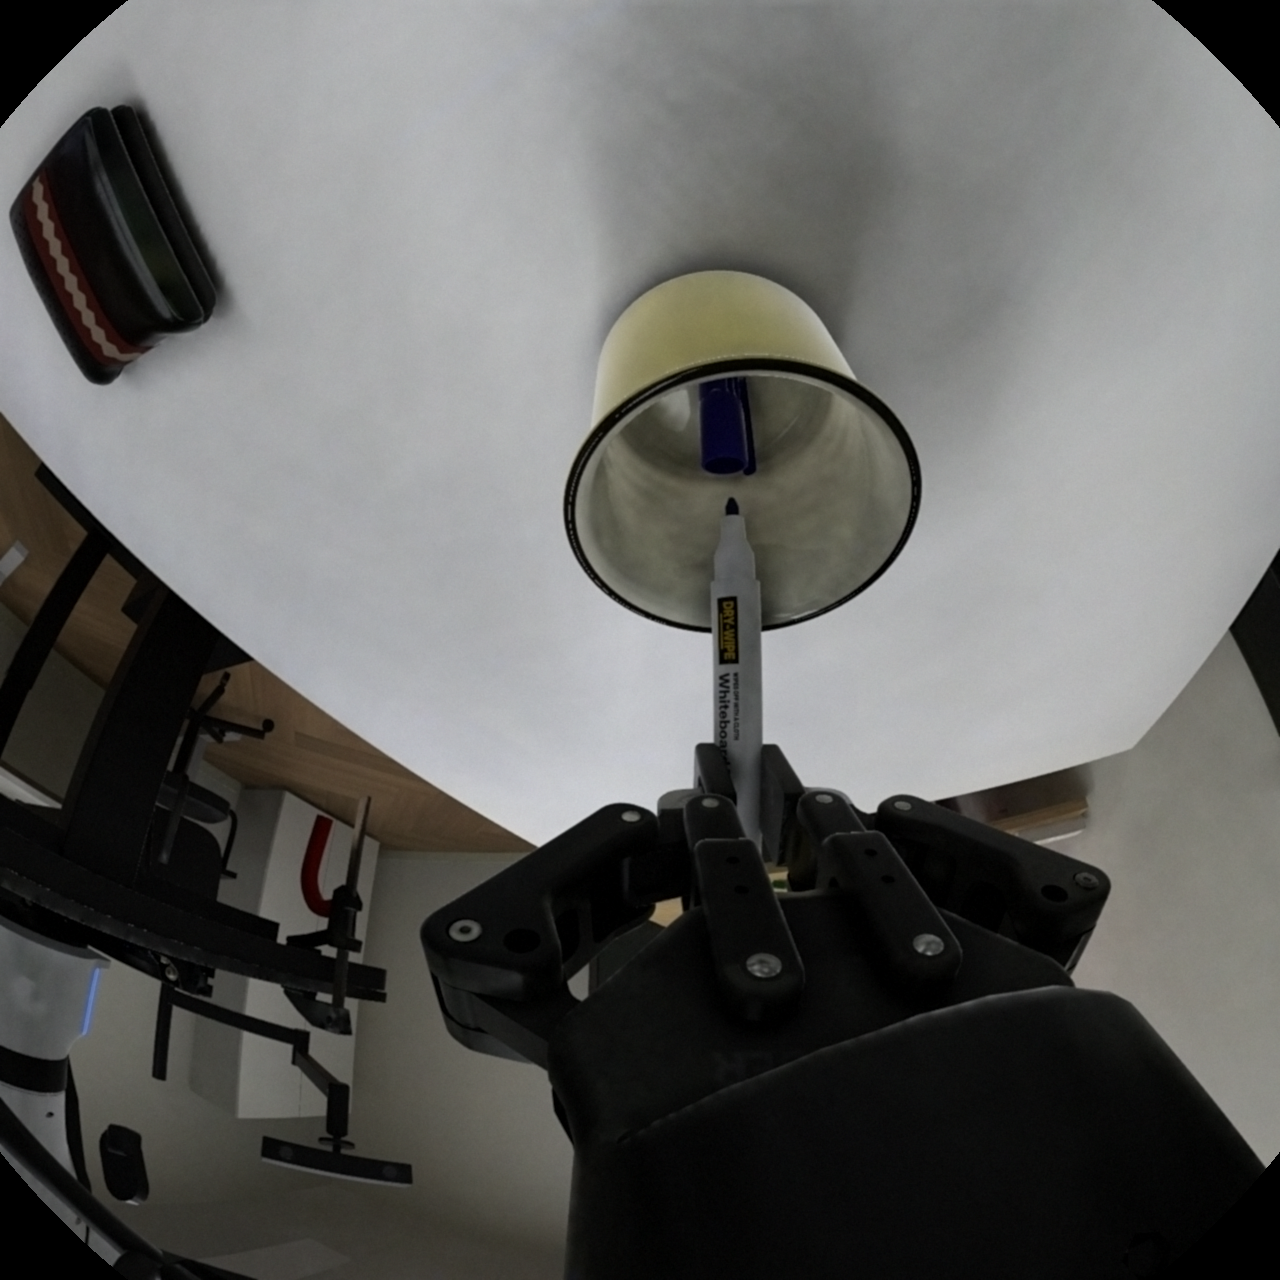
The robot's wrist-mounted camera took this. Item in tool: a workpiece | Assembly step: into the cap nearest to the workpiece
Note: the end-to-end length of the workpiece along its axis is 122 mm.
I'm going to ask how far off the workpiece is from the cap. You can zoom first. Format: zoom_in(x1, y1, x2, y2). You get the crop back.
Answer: zoom_in(630, 400, 810, 580)
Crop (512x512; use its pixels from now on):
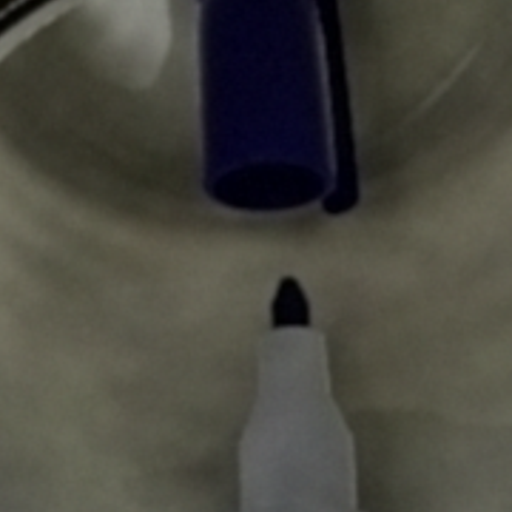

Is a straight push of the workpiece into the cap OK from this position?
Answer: Yes. It's lined up and straight, so push it straight in.

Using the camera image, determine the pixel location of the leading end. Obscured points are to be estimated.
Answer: (288, 276)

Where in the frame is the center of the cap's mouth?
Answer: (269, 186)

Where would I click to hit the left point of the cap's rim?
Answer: (212, 189)

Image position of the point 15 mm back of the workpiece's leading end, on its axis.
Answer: (294, 401)

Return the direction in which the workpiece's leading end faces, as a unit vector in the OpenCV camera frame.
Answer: [0.00, -0.99, 0.13]

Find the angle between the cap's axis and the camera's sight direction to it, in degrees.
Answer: 65

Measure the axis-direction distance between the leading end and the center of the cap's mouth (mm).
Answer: 12.1

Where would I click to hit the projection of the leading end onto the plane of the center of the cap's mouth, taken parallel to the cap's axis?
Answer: (282, 179)

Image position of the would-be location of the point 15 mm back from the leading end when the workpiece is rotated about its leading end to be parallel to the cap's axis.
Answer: (295, 402)
